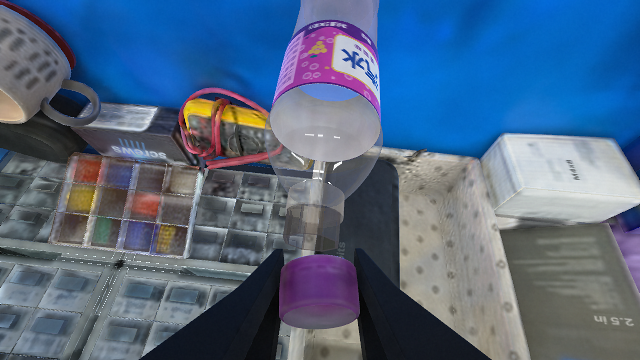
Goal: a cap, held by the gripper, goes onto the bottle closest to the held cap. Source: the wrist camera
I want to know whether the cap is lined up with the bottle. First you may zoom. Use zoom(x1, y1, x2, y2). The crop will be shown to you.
zoom(240, 190, 360, 310)
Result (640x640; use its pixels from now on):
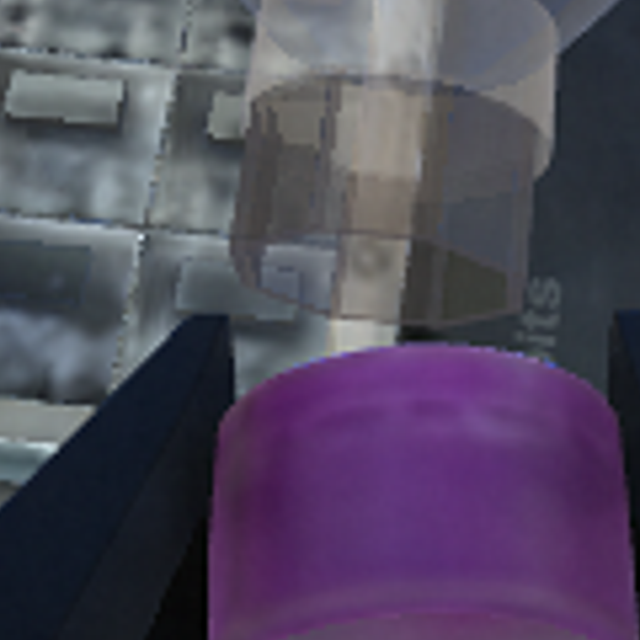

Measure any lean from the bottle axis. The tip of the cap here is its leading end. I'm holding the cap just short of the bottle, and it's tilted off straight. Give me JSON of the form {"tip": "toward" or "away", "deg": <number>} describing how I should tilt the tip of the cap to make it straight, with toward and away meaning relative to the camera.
{"tip": "toward", "deg": 13}

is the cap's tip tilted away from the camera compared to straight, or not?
yes

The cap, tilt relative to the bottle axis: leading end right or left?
left

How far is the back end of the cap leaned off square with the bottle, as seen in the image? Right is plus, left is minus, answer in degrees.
7°

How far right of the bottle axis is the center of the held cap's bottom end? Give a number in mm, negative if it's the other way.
+4.3

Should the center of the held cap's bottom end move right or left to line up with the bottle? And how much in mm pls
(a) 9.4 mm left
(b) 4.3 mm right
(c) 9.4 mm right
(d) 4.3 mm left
d

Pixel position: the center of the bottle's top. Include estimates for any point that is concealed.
[378, 281]

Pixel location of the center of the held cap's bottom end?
[418, 441]

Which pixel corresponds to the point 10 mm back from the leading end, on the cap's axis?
[422, 577]

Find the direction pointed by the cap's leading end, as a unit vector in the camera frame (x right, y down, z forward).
[-0.03, -0.72, 0.69]

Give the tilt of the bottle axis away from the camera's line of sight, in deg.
72

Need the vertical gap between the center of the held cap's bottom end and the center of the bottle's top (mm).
11.9

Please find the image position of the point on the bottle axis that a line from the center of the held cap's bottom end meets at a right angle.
[361, 435]

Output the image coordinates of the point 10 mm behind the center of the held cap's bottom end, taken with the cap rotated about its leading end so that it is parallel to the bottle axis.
[404, 585]

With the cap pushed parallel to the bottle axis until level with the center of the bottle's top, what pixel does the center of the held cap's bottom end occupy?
[432, 286]

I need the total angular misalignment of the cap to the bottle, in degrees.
15
